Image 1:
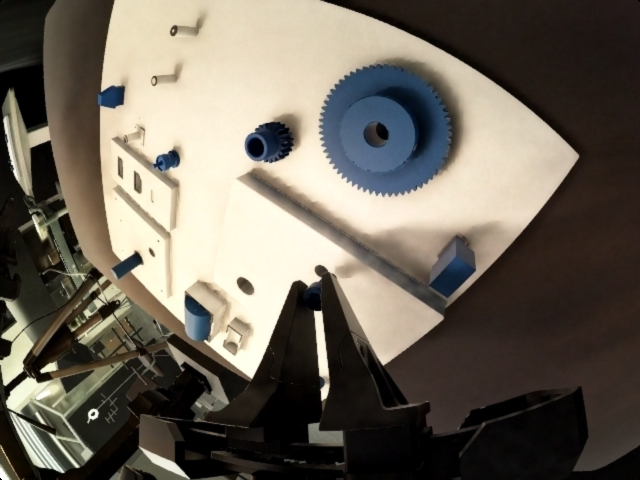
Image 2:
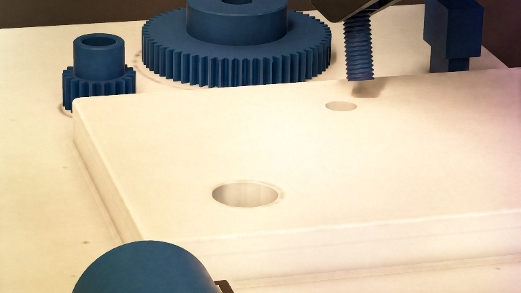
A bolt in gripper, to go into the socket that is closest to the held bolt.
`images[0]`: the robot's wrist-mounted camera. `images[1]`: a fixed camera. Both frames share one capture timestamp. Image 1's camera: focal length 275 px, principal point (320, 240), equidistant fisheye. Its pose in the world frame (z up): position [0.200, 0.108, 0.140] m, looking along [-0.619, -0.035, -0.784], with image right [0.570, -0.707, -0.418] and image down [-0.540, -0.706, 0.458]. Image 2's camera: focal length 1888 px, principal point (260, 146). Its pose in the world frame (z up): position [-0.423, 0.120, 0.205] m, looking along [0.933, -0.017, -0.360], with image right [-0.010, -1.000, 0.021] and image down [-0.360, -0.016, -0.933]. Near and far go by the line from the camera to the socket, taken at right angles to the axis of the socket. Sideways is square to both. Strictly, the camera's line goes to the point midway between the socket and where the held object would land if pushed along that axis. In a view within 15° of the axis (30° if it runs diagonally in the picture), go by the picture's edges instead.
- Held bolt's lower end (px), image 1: (330, 279)
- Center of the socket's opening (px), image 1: (321, 271)
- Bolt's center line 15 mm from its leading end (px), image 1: (322, 289)
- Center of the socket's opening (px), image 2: (341, 105)
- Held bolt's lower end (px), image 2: (360, 80)
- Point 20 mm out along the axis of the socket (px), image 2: (343, 39)
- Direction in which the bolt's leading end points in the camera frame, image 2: [0.06, 1.00, 0.06]
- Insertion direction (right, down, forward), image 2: [-0.02, 0.93, 0.36]
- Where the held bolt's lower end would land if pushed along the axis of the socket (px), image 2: (359, 99)
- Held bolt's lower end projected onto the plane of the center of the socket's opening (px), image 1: (334, 273)
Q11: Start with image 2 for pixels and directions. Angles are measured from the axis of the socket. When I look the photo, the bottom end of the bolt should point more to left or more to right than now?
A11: left
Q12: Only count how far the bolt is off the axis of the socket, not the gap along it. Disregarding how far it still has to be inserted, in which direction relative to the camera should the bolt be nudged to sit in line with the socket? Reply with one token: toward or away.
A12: toward
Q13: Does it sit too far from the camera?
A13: Yes.
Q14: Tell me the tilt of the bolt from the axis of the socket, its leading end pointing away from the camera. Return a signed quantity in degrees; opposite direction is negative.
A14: -17.3
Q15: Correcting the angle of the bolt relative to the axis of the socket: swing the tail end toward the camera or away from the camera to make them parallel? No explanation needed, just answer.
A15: Toward
